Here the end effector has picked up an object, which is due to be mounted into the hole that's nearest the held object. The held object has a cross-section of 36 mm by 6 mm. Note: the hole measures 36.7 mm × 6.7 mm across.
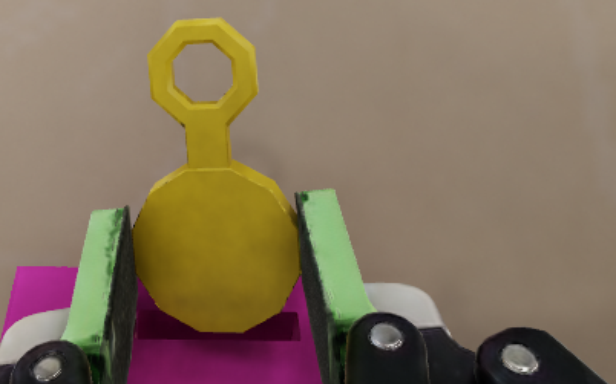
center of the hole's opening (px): (218,325)
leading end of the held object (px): (223,325)
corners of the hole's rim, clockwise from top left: (137,309), (297,311), (301,341), (135,339)
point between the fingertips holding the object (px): (214,239)
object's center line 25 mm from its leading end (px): (214,213)
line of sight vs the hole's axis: 30°
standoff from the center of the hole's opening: 0.41 cm
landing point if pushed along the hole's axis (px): (221,335)
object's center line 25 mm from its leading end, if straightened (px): (233,256)

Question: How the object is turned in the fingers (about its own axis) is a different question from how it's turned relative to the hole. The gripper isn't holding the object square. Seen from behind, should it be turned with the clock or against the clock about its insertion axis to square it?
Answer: It should be turned against the clock.

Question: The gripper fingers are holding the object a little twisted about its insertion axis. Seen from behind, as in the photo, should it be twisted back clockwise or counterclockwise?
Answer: Counterclockwise

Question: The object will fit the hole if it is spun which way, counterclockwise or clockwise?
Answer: counterclockwise

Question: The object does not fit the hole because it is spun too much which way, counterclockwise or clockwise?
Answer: clockwise

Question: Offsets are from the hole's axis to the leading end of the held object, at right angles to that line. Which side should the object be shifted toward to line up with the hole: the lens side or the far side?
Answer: the far side

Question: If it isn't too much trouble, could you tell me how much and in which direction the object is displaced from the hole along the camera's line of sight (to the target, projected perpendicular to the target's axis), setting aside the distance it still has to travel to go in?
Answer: 2.1 mm toward the camera

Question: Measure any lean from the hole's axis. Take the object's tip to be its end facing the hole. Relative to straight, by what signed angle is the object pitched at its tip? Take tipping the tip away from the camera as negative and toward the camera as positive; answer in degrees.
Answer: +29°

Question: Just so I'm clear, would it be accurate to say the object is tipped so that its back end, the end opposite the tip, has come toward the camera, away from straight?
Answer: No
